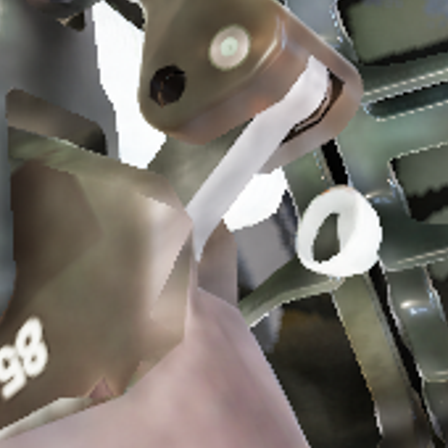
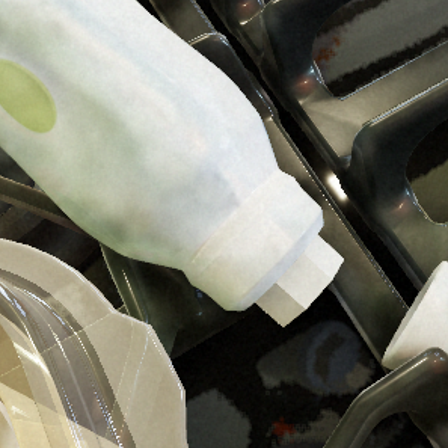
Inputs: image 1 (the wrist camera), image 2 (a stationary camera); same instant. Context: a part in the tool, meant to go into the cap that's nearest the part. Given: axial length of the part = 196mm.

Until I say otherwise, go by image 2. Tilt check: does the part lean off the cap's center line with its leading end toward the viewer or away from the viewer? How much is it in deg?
Away, 16 degrees
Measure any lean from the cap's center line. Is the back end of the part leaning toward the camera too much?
Yes
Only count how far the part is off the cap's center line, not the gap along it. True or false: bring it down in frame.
False
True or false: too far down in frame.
True
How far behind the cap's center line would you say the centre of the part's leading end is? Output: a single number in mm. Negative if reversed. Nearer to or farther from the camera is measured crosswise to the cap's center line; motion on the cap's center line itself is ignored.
7.1
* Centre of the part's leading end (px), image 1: (255, 188)
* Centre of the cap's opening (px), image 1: (327, 225)
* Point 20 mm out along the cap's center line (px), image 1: (287, 200)
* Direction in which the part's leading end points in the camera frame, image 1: [0.60, 0.43, 0.68]
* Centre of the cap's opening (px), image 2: (411, 311)
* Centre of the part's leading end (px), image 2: (311, 291)
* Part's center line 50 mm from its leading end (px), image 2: (170, 164)
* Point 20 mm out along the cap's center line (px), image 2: (347, 271)
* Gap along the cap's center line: 26.2 mm
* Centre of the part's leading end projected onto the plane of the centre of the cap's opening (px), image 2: (391, 341)
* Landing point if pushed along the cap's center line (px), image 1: (306, 220)
